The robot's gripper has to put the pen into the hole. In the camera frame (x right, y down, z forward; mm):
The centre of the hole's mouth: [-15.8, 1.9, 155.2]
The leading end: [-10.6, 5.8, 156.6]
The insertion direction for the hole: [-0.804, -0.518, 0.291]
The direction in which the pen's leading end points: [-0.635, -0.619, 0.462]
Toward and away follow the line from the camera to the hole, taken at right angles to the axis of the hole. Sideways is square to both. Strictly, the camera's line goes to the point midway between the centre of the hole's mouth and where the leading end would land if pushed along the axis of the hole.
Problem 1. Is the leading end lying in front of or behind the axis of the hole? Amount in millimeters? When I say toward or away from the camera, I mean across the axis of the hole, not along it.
Behind, 3 mm
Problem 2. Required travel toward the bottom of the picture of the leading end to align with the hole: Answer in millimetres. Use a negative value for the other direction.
0
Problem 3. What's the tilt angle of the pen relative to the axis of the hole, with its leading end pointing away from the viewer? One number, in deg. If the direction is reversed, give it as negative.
10
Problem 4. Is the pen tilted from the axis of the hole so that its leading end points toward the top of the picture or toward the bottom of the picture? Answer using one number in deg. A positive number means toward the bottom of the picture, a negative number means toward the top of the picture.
-11
